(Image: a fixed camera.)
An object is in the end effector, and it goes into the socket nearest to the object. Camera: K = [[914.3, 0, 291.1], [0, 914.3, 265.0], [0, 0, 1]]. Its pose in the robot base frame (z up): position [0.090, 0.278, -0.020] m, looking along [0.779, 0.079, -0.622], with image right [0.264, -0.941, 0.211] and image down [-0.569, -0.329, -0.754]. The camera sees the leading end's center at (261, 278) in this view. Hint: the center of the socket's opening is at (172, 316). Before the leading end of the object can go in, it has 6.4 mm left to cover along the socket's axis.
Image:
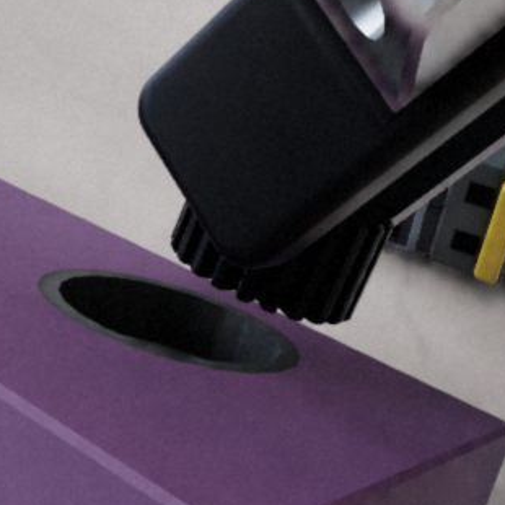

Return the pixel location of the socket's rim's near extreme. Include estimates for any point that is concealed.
(157, 347)

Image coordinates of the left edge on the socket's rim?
(62, 282)

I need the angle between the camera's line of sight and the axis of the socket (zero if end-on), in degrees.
75°

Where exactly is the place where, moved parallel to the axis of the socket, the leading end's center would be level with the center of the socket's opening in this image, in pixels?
(243, 331)

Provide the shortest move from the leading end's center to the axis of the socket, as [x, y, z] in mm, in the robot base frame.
[-3.6, 7.4, 2.0]

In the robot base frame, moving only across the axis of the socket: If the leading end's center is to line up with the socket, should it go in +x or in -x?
-x

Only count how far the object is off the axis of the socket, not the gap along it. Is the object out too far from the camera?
Yes

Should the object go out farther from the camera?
No

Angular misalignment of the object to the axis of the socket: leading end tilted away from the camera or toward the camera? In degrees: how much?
Away, 5°

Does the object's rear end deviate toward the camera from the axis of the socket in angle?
Yes

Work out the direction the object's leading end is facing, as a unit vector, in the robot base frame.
[-0.41, 0.10, -0.91]

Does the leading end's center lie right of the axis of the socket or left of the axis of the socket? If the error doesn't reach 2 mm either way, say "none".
Right

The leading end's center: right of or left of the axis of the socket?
Right
